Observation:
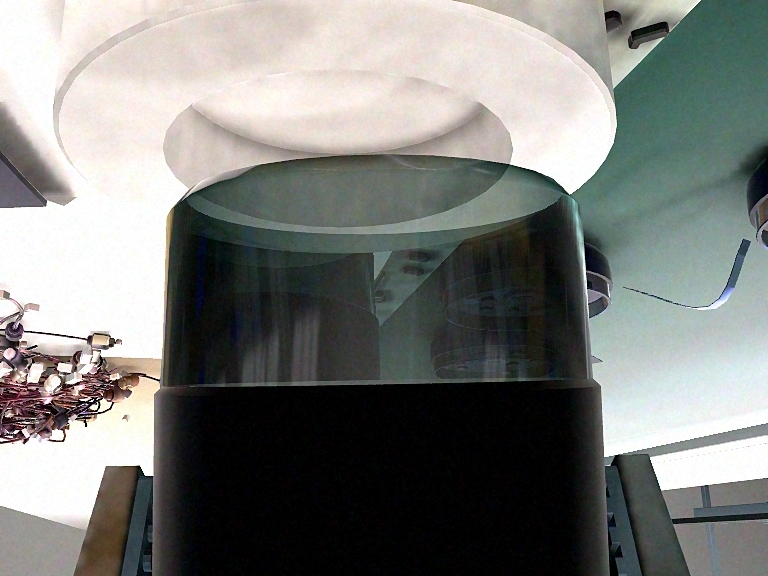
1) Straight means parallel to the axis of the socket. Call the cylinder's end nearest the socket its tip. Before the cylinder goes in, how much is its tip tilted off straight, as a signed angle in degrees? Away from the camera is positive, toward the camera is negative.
-12°
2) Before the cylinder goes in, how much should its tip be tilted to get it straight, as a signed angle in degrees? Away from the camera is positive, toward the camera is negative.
+12°
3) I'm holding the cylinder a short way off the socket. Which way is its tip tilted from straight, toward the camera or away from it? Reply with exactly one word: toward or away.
toward
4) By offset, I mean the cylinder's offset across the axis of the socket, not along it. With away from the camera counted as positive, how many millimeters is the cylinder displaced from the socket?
-24.4 mm
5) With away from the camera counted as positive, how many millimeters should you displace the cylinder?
24.4 mm
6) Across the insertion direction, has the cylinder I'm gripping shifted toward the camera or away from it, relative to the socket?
It has shifted toward the camera.
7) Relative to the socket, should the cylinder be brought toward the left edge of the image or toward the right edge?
It should be brought toward the left edge.
